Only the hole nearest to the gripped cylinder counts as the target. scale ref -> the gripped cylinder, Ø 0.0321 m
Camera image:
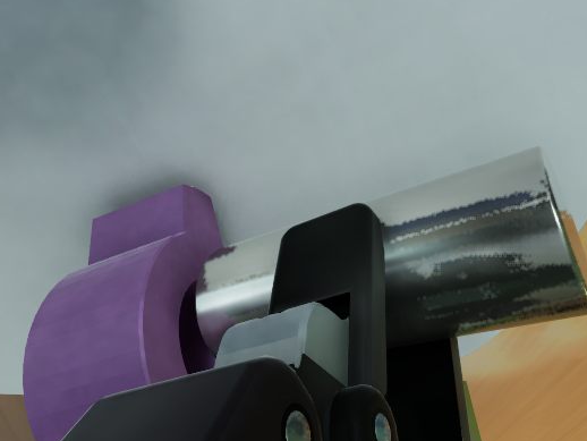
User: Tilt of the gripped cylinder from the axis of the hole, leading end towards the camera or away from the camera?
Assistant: away
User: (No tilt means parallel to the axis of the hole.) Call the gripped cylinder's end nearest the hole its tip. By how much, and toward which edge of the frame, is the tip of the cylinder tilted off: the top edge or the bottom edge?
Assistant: 2.6° toward the top edge
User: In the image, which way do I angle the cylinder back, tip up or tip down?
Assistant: Tip down
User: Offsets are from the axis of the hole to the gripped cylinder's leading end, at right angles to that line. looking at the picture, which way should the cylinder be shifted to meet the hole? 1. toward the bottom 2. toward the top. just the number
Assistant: 1
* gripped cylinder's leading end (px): (238, 307)
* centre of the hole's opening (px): (218, 340)
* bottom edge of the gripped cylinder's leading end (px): (251, 370)
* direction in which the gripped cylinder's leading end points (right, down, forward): [-0.83, 0.31, 0.46]
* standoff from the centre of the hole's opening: 8.4 mm
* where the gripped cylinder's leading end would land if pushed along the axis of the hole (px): (211, 315)
